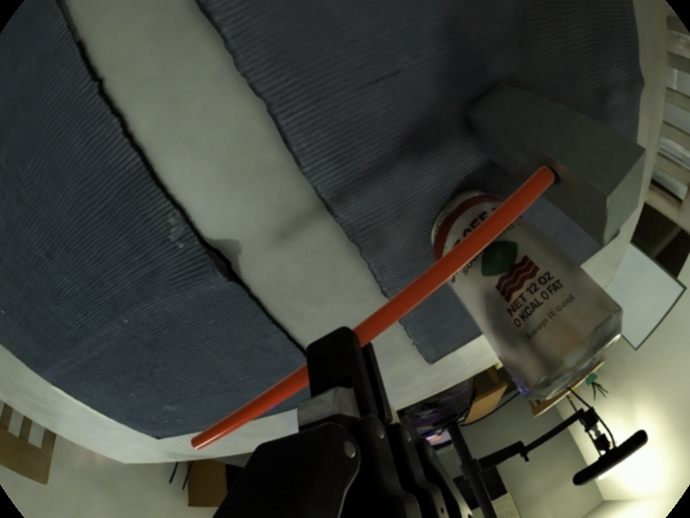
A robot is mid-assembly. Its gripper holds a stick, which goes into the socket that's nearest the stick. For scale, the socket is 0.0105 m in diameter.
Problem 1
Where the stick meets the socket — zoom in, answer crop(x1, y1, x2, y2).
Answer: crop(500, 130, 600, 230)
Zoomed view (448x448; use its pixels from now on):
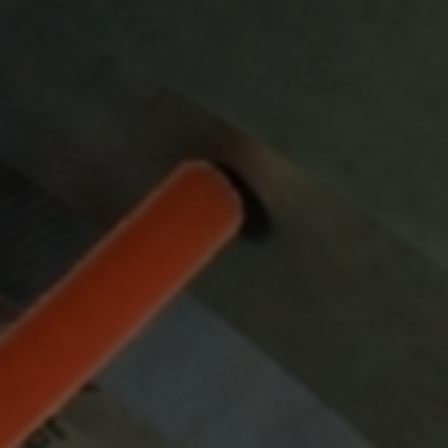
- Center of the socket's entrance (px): (234, 202)
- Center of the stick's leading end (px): (211, 195)
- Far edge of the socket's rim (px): (219, 216)
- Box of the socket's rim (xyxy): [196, 158, 273, 245]
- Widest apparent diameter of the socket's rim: 109 px
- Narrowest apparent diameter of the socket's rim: 43 px
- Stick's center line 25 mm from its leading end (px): (54, 349)
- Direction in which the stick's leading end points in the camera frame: [0.76, -0.63, -0.13]
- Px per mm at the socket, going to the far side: 4.1
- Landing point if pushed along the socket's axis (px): (222, 184)
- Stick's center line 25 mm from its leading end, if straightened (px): (40, 357)
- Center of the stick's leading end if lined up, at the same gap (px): (223, 213)
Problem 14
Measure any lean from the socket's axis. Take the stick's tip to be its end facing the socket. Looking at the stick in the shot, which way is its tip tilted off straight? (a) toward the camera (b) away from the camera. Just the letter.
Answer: b
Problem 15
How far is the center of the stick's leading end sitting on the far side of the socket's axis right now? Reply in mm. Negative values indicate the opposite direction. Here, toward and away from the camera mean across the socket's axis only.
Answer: -0.6
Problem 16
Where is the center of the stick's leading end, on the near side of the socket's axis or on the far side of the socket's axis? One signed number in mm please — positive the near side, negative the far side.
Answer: 0.6
